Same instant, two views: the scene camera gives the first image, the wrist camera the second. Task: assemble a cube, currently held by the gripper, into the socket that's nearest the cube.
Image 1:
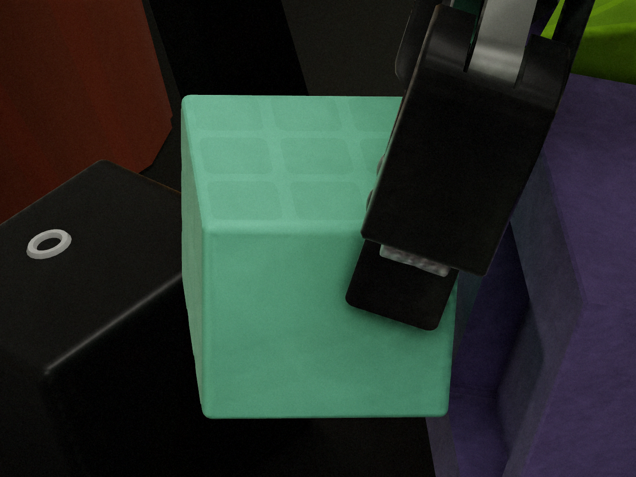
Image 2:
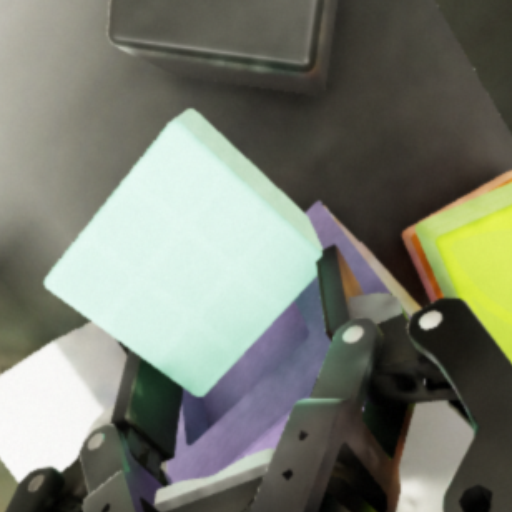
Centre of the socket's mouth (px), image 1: (490, 376)
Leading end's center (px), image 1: (434, 254)
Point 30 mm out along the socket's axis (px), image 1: (367, 356)
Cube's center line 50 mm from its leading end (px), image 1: (226, 264)
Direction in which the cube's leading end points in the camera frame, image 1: [0.99, -0.05, 0.12]
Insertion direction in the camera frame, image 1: [0.97, 0.16, 0.19]
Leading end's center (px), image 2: (261, 302)
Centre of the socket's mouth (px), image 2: (235, 348)
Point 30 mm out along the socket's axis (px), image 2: (176, 305)
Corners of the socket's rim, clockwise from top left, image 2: (176, 359), (276, 262), (311, 334), (187, 449)
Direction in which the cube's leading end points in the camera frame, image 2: [0.74, 0.60, 0.31]
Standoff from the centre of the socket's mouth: 15.2 mm
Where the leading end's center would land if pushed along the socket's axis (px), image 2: (290, 326)
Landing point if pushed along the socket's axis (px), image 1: (494, 264)
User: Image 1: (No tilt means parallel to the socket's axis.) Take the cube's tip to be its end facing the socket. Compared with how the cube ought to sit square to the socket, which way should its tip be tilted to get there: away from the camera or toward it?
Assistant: Away from the camera
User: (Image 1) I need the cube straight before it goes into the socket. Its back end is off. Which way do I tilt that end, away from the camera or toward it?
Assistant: Toward the camera.
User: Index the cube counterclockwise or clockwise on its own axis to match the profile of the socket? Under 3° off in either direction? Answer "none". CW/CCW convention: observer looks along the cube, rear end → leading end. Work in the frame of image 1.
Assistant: none
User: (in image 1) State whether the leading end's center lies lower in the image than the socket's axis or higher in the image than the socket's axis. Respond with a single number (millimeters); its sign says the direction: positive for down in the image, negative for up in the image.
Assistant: -26.5
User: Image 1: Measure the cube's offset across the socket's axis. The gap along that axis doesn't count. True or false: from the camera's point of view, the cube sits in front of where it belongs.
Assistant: False
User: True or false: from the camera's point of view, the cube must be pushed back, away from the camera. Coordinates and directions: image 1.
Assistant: False
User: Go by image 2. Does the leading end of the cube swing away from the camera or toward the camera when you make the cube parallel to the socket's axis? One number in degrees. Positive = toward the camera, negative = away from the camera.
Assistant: -13
